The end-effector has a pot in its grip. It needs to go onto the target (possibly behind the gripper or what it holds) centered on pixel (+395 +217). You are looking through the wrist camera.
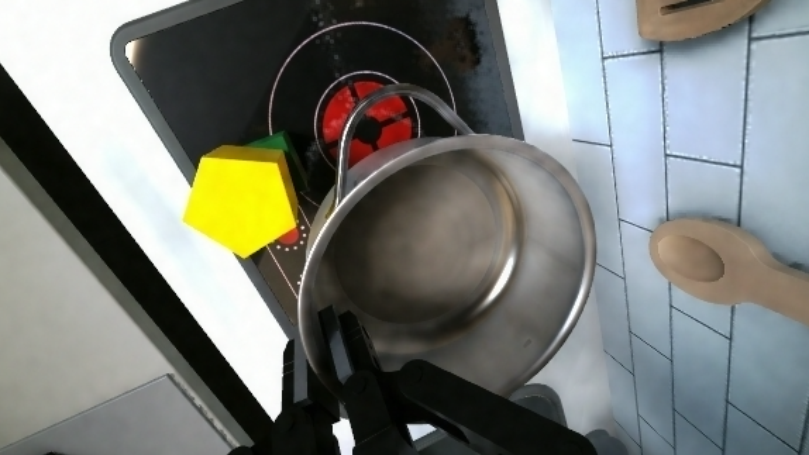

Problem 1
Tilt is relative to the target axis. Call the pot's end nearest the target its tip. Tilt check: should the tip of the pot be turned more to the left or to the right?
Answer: right
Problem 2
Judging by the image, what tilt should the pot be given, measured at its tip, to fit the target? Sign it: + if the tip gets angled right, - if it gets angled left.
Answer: 3°
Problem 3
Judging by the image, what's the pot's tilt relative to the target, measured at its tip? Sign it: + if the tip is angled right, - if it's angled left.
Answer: -3°
